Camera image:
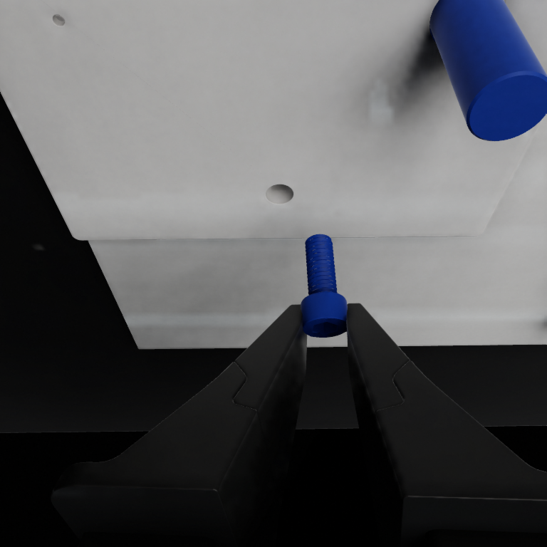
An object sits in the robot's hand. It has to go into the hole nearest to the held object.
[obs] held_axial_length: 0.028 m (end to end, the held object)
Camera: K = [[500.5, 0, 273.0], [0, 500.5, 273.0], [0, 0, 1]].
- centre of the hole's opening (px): [279, 194]
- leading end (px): [318, 242]
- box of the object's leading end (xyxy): [304, 233, 332, 249]
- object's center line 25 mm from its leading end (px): [324, 317]
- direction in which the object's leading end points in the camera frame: [-0.02, -0.85, 0.52]
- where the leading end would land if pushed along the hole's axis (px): [313, 185]
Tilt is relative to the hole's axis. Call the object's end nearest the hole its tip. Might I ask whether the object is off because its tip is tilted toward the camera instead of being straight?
Yes
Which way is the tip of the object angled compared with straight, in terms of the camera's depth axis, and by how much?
Toward the camera, 4.5°
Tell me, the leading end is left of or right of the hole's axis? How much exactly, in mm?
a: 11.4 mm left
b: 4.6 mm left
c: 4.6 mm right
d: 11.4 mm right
d
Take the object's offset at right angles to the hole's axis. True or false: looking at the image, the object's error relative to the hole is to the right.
True
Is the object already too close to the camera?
Yes
